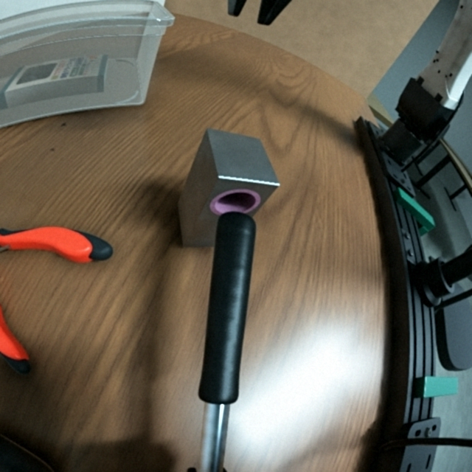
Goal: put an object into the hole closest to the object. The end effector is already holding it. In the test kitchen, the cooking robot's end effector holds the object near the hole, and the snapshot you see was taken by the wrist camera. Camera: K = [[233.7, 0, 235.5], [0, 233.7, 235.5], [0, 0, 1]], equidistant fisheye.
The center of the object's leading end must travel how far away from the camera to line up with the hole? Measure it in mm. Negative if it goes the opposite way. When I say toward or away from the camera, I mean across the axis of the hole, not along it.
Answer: -0.2

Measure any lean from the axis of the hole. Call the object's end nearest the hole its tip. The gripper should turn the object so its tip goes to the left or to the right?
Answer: So the tip goes to the left.

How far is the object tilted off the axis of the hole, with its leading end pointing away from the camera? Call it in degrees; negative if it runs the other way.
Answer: +3

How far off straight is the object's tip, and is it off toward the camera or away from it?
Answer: 3°, away from the camera

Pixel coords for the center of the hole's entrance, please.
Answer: (235, 203)

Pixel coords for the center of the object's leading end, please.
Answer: (237, 217)

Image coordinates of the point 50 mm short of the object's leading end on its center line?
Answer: (225, 322)

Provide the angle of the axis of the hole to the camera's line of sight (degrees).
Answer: 57°

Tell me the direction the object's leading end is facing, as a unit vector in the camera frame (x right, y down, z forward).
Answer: [0.10, -0.89, 0.44]

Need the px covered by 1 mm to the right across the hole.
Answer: 2.0

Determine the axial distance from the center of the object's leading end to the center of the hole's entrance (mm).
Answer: 7.7 mm

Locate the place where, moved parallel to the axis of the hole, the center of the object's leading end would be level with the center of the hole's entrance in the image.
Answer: (234, 204)

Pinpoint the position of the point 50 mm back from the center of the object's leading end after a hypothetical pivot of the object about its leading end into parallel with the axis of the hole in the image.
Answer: (264, 319)
